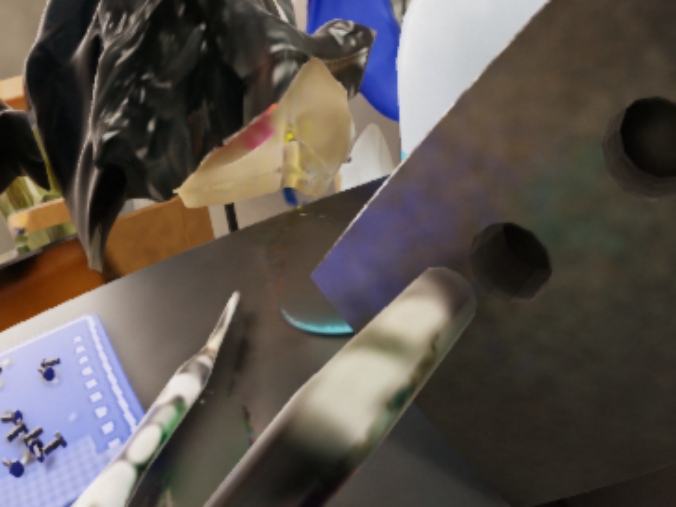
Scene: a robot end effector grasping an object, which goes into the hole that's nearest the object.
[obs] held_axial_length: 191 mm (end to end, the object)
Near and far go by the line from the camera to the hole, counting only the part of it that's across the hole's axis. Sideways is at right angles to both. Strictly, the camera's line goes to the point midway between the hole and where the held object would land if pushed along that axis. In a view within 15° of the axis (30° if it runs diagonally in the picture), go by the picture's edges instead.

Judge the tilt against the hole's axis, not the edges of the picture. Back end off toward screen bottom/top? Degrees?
Toward screen bottom, 4°
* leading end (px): (447, 295)
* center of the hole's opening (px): (509, 264)
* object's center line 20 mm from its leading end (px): (376, 372)
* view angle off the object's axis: 45°
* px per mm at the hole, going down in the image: 5.1
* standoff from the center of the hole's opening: 19 mm
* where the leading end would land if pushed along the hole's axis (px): (497, 250)
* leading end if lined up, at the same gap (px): (461, 311)
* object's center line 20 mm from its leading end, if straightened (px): (371, 361)
